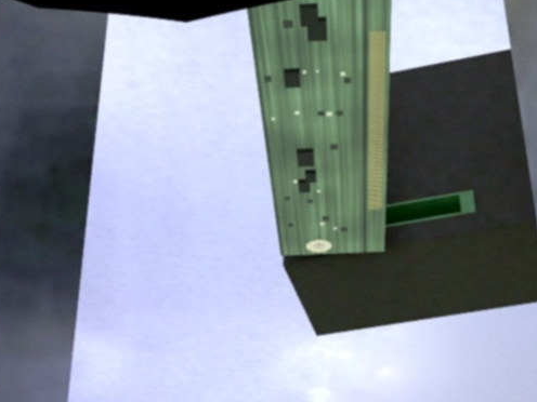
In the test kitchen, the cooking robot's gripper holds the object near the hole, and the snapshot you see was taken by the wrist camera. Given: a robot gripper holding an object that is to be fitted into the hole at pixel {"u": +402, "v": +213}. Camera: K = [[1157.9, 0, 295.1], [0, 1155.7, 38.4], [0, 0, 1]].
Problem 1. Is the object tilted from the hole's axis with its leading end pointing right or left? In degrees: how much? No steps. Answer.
left, 9°
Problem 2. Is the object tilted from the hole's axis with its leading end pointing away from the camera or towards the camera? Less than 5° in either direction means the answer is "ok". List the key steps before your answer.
If it were straight, the object would be seen about 40° from end-on
It's seen about 26° from end-on
Its back end leans 40 - 26 = 14° towards the camera, so its leading end points away from the camera
So: away
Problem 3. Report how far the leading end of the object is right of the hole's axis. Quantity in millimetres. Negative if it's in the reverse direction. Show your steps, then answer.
Leading end at [332, 251], hole at [402, 213]
Gap along the axis ≈ 3.6 mm
Pushed straight in, it lands at [337, 262]
Its miss has a component of 78.4 px left
Scale that way ≈ 5.21 px/mm
Offset = 78.4 / 5.21 = 15.0 mm
So: -15.0
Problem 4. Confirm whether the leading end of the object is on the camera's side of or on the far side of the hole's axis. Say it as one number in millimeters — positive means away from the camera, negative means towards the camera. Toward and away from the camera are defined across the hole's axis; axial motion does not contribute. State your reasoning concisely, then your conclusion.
Leading end at [332, 251], hole at [402, 213]
Gap along the axis ≈ 3.6 mm
Pushed straight in, it lands at [337, 262]
Its miss has a component of 22.5 px towards the camera
Scale that way ≈ 4.07 px/mm
Offset = 22.5 / 4.07 = 5.5 mm
So: -5.5
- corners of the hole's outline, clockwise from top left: [344, 214], [459, 194], [461, 212], [345, 231]
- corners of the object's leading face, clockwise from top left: [280, 250], [383, 246], [384, 251], [280, 255]
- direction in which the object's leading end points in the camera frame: [0.05, 0.59, 0.81]
